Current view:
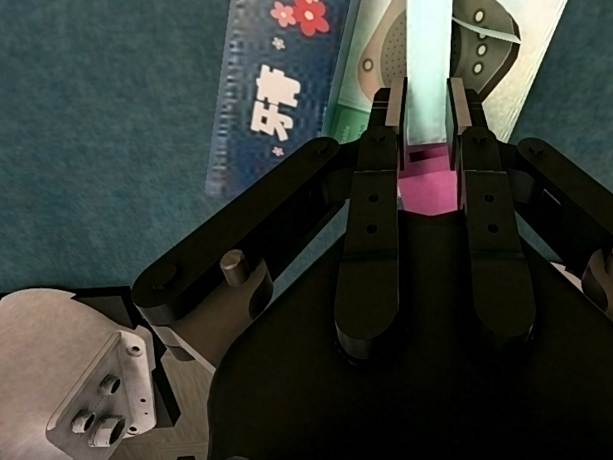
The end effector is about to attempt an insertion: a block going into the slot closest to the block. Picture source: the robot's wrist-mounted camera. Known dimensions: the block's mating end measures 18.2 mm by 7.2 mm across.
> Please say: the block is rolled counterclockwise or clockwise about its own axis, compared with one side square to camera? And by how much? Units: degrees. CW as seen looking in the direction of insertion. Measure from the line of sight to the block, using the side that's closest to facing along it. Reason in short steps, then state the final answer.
Across its leading end, its midline runs from (407,142) to (444,140)
Square to the camera, that would run from (407,140) to (445,141)
So it's rolled about 7° counterclockwise
Final answer: counterclockwise, 7°
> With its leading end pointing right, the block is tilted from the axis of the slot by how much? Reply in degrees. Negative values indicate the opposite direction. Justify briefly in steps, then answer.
Leading end at (426,141)
50 mm back along its center line: (427,37)
If it were straight, that would be at (404,38)
The difference has a component of 23.2 px right
At about 2.33 px/mm, that's 23.2 / 2.33 = 10.0 mm
Its rear end leans asin(10.0 / 50) = 12° that way, so its leading end points left
Final answer: -12
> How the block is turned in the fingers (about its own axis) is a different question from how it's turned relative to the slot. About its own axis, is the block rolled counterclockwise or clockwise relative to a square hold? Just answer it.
counterclockwise
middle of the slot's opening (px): (429,154)
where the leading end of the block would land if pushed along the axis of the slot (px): (428,151)
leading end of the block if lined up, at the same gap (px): (427,143)
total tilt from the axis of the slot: 12°
